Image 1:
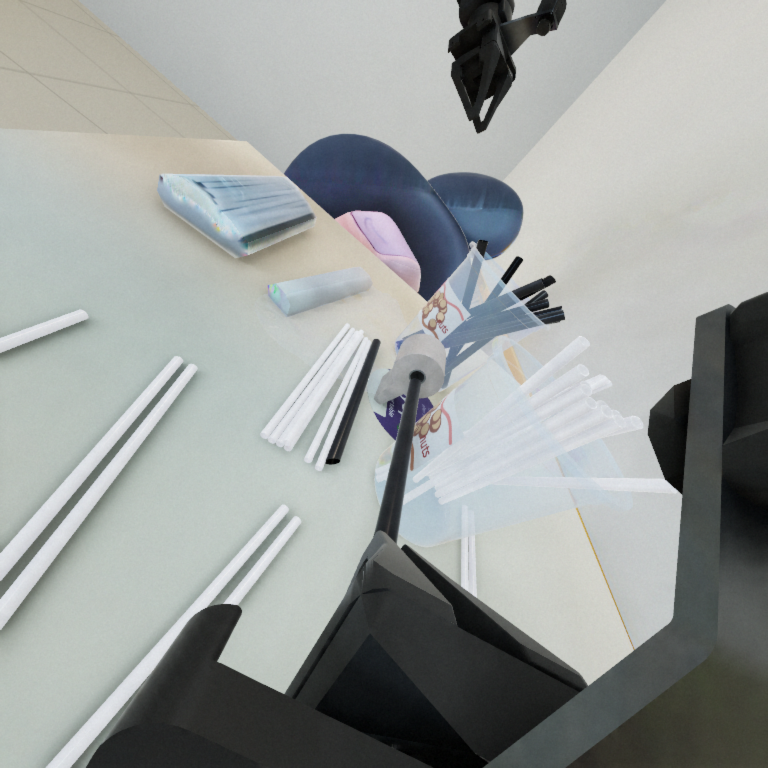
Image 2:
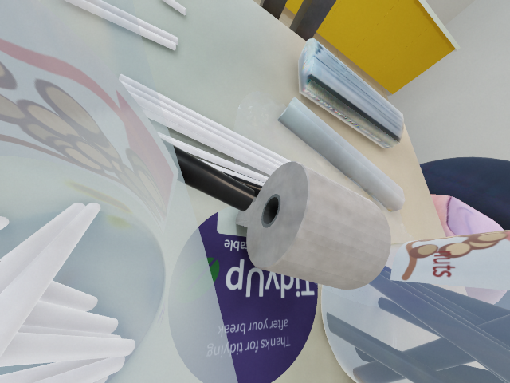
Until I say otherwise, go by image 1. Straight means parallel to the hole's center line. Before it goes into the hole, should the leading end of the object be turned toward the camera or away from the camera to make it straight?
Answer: toward
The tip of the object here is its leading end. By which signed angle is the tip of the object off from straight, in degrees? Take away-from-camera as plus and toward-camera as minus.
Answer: +7.4°
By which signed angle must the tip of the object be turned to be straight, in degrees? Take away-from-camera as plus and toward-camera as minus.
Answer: -7.4°
